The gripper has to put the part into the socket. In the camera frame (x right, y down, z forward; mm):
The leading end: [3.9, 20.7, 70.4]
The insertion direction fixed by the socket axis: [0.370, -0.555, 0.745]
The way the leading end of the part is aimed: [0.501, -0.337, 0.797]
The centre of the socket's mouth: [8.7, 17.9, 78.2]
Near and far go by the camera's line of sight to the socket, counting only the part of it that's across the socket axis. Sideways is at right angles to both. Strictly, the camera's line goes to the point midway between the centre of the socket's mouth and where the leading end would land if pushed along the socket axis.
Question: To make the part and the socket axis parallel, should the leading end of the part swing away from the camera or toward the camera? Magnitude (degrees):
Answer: toward, 10°

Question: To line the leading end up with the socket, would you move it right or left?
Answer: right

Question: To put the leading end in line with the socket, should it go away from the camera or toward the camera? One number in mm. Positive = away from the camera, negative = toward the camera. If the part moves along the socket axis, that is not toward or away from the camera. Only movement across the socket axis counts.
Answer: 2.1

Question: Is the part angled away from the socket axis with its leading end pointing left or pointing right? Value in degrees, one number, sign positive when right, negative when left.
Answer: 11
